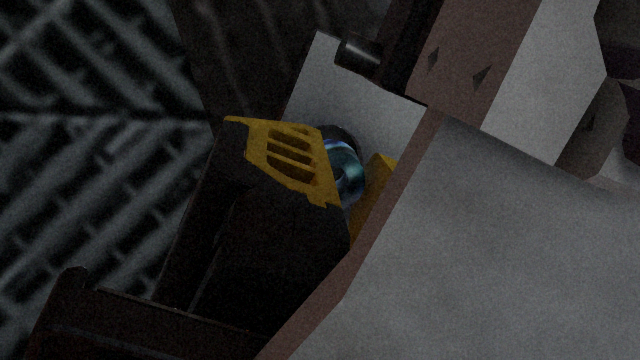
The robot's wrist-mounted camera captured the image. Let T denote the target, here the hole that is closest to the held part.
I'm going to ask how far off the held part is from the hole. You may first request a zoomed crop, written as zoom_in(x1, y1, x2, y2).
zoom_in(250, 70, 390, 210)
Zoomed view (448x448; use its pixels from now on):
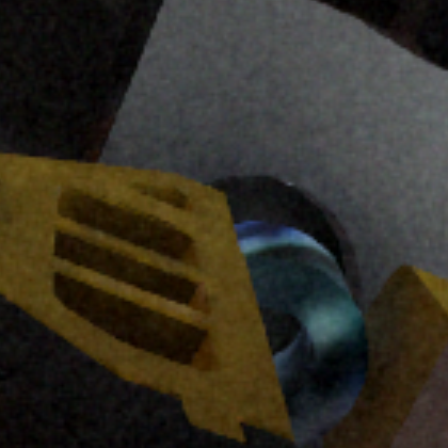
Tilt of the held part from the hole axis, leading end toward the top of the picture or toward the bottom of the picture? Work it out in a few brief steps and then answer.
Leading end at (254, 313)
10 mm back along its center line: (262, 346)
If it were straight, that would be at (272, 326)
The difference has a component of 20.0 px toward the bottom of the picture
At about 11.36 px/mm, that's 20.0 / 11.36 = 1.8 mm
Its rear end leans asin(1.8 / 10) = 10° that way, so its leading end points toward the top of the picture
So: Up
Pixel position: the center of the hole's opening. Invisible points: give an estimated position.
(248, 289)
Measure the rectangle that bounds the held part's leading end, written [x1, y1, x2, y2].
[157, 219, 350, 403]
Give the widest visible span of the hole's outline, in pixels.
229 px
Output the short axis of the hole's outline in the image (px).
222 px
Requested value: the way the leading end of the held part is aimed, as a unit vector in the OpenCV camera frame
[-0.06, -0.31, 0.95]
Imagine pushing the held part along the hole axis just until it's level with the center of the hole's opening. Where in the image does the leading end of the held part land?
(227, 292)
